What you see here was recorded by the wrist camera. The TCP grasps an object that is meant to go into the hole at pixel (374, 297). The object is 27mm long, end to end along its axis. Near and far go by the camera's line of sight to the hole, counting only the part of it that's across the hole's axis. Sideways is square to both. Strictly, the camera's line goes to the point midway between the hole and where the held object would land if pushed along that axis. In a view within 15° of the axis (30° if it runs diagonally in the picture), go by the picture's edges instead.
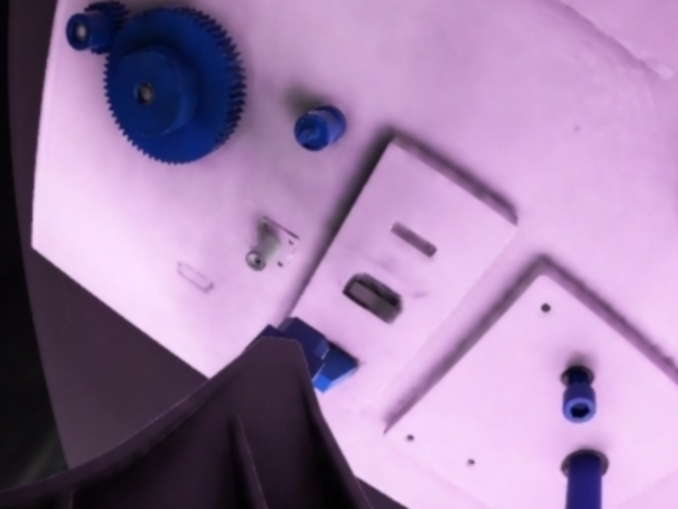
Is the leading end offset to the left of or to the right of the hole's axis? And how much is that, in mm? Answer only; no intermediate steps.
13 mm left

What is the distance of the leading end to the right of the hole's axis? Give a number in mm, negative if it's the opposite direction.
-13
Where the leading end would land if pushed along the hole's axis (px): (340,285)
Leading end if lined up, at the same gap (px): (344,349)
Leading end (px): (306,335)
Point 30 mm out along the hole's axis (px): (347,343)
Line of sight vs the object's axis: 44°
